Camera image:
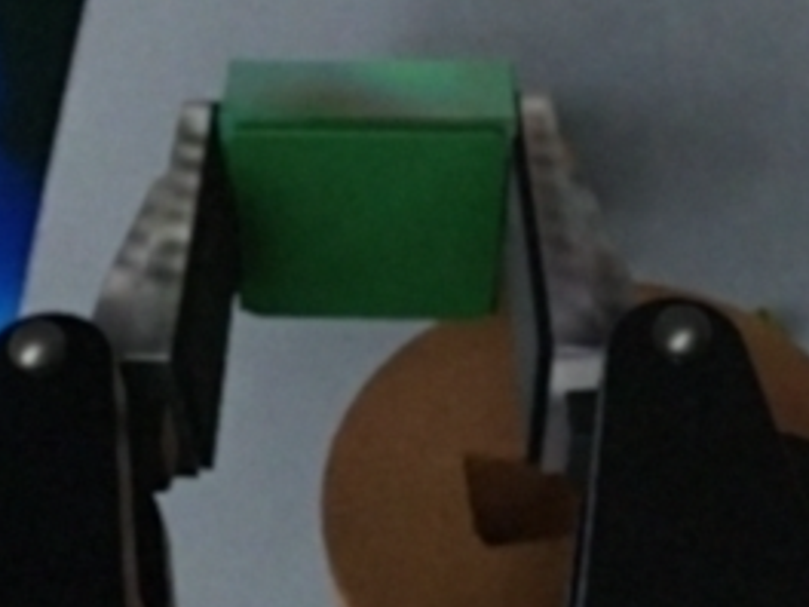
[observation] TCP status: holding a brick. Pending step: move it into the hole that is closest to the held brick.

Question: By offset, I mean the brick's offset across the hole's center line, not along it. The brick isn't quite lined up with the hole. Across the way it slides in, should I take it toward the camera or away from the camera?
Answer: toward
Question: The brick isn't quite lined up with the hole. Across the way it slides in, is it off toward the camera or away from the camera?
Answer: away
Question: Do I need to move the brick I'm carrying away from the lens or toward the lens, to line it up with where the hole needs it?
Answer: I need to move it toward the lens.
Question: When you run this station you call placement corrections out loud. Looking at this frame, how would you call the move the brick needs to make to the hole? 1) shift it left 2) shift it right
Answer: 2
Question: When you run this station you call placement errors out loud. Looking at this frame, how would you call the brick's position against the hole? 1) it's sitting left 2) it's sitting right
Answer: 1
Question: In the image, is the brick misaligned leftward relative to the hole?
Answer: Yes
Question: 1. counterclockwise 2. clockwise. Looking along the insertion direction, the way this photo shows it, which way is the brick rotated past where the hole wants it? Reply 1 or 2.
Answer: 2
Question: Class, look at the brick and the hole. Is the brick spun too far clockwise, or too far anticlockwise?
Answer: clockwise
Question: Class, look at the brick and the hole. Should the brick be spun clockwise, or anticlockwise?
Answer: anticlockwise
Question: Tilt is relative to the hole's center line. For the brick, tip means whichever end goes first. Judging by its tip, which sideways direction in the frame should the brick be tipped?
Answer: Right
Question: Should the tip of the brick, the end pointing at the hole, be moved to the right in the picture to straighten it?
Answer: Yes
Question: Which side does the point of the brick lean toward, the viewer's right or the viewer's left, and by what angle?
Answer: The viewer's left, 4°
